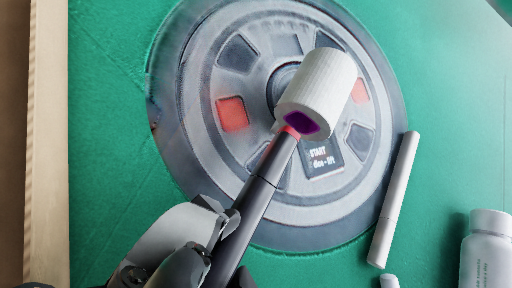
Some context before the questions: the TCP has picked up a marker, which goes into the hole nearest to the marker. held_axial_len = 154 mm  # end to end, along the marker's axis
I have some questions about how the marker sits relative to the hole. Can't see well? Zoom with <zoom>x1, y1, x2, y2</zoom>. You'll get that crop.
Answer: <zoom>220, 80, 350, 210</zoom>
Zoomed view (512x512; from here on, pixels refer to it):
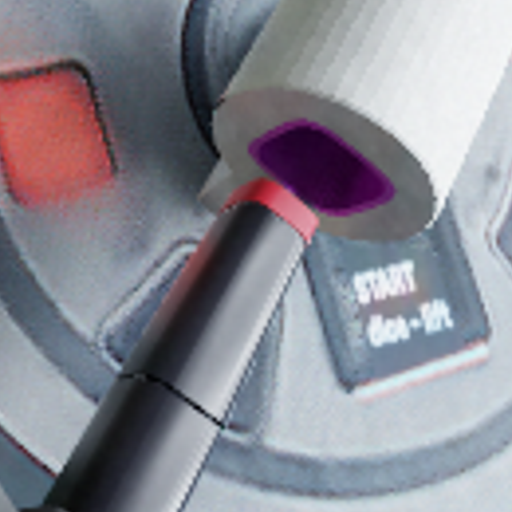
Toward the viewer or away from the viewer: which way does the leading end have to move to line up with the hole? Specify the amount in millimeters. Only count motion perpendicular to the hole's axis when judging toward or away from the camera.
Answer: 1.7 mm away
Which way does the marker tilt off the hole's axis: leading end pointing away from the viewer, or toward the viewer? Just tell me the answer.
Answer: Away
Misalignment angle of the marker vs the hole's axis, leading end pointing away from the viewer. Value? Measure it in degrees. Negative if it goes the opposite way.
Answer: 2
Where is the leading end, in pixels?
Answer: (275, 204)
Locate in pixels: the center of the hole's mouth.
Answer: (319, 170)
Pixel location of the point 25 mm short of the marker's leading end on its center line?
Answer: (204, 335)
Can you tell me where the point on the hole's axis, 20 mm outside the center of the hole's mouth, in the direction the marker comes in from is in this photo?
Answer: (266, 271)
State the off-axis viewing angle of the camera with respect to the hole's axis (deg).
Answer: 59
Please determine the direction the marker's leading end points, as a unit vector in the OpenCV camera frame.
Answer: [0.47, -0.79, 0.40]
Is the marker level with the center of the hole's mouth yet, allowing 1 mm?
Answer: No
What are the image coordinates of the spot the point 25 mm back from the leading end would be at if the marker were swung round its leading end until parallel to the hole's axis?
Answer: (203, 338)
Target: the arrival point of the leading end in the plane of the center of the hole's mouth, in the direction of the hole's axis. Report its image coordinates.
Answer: (301, 156)
